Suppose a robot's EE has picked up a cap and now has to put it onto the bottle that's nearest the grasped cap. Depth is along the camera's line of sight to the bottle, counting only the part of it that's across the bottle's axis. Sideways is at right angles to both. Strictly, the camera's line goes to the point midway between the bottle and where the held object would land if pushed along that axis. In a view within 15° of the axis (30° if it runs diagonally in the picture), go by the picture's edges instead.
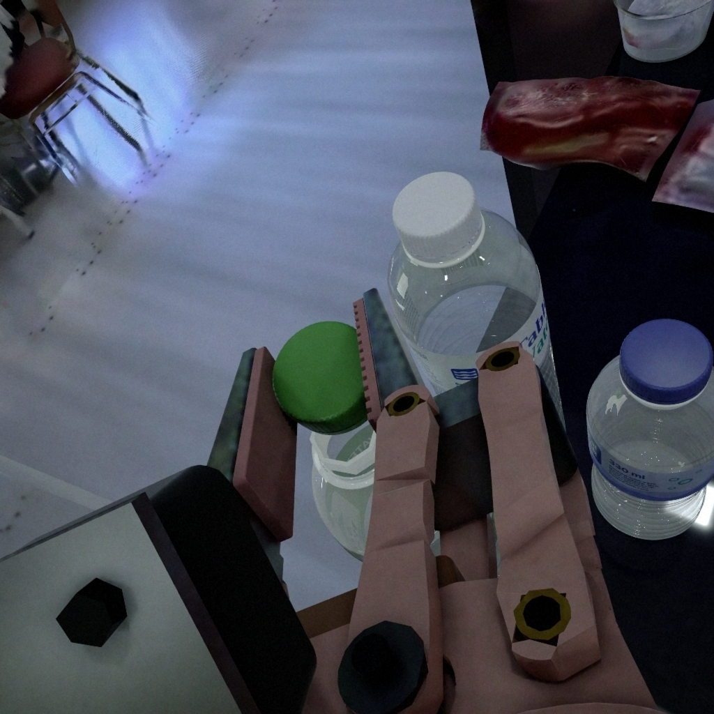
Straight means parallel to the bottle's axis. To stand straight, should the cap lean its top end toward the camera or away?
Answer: away

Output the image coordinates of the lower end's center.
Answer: (336, 383)

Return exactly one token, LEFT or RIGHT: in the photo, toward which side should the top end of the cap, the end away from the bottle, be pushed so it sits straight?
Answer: RIGHT

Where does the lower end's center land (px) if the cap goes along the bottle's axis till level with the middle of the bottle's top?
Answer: (370, 423)

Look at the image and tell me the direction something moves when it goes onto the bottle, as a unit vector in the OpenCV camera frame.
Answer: [0.34, 0.47, 0.81]

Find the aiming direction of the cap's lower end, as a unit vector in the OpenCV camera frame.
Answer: [0.34, 0.36, 0.87]

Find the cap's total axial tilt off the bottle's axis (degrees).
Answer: 7 deg
